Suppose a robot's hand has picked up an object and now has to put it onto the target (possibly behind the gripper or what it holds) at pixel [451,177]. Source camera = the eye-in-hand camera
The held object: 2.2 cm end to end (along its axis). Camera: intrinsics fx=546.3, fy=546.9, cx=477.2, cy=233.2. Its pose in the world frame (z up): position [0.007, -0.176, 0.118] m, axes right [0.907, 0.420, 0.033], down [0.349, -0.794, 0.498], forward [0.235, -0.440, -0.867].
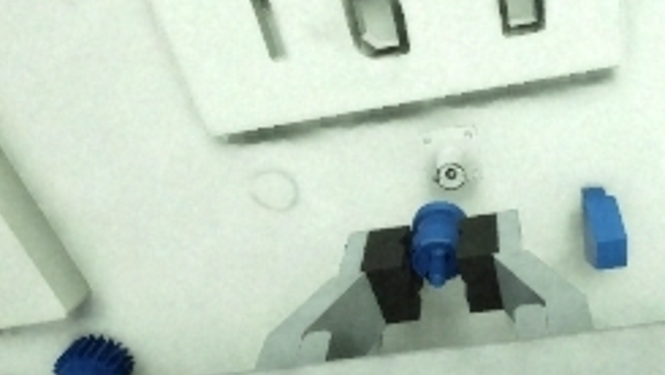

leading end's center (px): (441, 223)
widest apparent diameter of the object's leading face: 57 px
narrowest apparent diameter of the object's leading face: 44 px
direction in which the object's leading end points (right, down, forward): [-0.01, -0.62, 0.78]
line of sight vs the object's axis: 37°
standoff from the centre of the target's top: 15.8 mm
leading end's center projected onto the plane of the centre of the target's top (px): (442, 196)
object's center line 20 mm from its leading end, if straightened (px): (438, 265)

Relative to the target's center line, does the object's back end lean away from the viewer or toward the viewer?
away

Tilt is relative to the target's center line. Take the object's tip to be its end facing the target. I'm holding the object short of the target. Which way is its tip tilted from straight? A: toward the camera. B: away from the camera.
A

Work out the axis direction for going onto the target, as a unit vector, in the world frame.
[0.00, 0.00, -1.00]

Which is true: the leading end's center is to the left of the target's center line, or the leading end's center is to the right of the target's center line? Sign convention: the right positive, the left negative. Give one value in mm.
-2.3

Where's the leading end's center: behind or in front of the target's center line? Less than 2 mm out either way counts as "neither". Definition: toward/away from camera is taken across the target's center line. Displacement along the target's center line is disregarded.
behind

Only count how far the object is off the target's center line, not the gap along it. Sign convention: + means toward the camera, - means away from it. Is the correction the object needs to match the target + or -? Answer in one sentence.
The correction is +.
